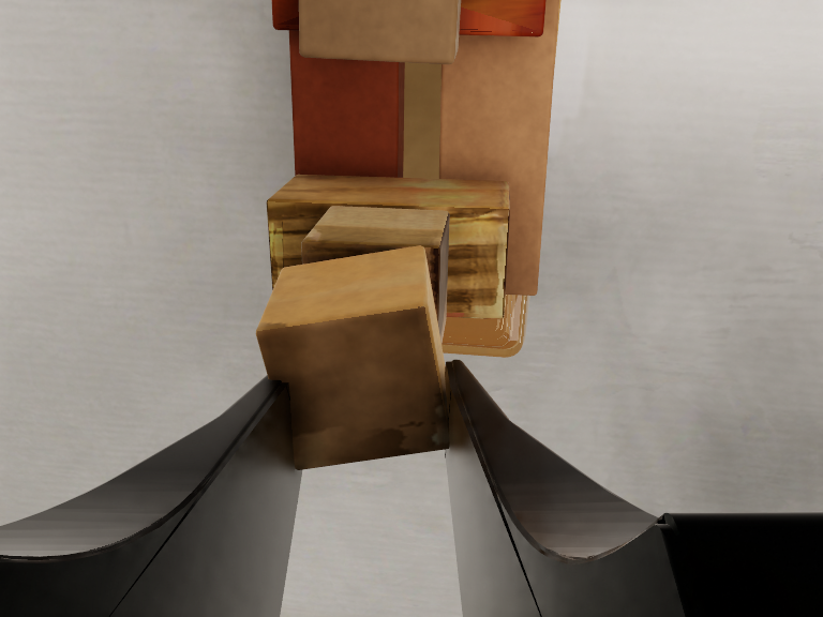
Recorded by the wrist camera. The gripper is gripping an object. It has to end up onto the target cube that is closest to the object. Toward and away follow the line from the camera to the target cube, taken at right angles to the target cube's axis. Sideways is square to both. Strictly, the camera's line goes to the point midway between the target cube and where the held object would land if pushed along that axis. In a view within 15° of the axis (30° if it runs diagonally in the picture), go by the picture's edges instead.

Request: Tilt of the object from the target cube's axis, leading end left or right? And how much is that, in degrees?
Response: 7° left
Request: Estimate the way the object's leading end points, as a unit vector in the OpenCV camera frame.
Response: [0.00, -0.42, 0.91]
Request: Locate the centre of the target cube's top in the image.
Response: [370, 309]
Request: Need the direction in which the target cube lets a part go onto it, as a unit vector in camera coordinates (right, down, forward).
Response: [0.11, -0.38, 0.92]
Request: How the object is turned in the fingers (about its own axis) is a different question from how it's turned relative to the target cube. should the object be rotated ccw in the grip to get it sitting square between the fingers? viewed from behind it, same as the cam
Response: no
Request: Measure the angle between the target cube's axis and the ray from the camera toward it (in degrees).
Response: 24
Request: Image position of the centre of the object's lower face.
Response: [365, 320]
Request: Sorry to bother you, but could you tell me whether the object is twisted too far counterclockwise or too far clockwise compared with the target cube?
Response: Counterclockwise
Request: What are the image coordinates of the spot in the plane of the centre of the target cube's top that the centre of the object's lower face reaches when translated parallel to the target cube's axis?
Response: [369, 311]
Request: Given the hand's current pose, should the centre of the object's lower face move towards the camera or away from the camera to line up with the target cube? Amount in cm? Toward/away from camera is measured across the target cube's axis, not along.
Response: 0.0 cm
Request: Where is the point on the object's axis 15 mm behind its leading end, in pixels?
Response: [361, 354]
